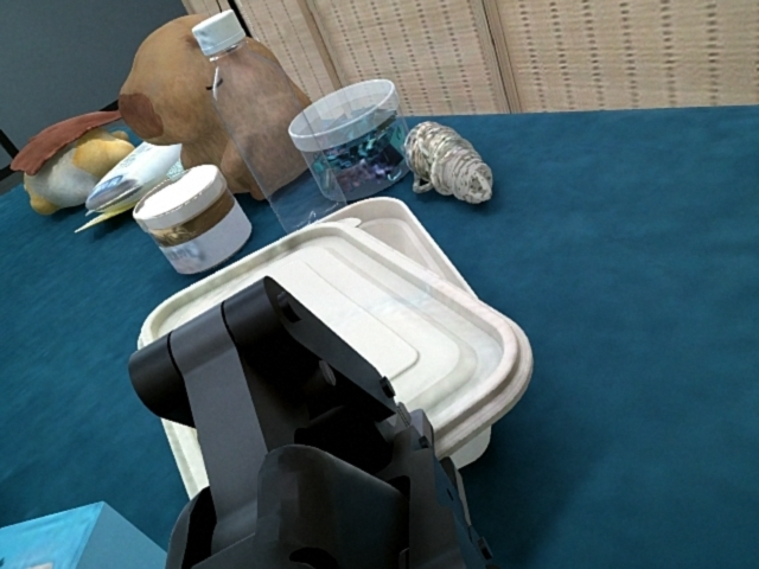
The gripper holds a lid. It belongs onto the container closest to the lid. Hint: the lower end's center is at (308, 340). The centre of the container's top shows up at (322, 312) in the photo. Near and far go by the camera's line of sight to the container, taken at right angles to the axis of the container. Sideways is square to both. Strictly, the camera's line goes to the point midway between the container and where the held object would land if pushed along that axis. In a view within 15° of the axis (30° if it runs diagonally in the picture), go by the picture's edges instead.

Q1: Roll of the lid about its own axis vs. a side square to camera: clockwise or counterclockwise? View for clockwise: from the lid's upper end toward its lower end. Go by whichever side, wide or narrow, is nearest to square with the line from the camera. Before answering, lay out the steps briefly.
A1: Across its lower end, its midline runs from (162, 424) to (433, 268)
Square to the camera, that would run from (160, 408) to (445, 277)
So it's rolled about 9° counterclockwise
Answer: counterclockwise
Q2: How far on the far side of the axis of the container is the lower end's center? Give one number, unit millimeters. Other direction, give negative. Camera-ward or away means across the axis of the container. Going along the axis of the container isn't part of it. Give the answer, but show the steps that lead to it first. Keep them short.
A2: Lower end at (308, 340), container at (322, 312)
Gap along the axis ≈ 9.6 mm
Pushed straight on, it lands at (318, 354)
Its miss has a component of 33.3 px toward the camera
Scale that way ≈ 1.23 px/mm
Offset = 33.3 / 1.23 = 27.1 mm
Answer: -27.1
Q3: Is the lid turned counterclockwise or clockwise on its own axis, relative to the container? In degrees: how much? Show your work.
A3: Across its lower end, its midline runs from (162, 424) to (433, 268)
Matched to the container, that would run from (160, 398) to (451, 284)
So it's rolled about 15° counterclockwise
Answer: counterclockwise, 15 degrees
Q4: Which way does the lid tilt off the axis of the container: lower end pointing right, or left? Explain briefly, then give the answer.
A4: Lower end at (308, 340)
10 mm back along its center line: (300, 323)
If it were straight, that would be at (298, 324)
The difference has a component of 2.6 px right
At about 2.33 px/mm, that's 2.6 / 2.33 = 1.1 mm
Its upper end leans asin(1.1 / 10) = 6° that way, so its lower end points left
Answer: left
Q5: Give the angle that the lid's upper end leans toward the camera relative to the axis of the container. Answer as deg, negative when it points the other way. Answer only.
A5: -1
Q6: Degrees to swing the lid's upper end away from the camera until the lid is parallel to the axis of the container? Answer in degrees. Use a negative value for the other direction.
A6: -1
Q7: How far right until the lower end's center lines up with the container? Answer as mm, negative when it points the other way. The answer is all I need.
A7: +12.3
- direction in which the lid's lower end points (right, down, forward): [0.27, 0.80, 0.54]
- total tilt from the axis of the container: 6 degrees
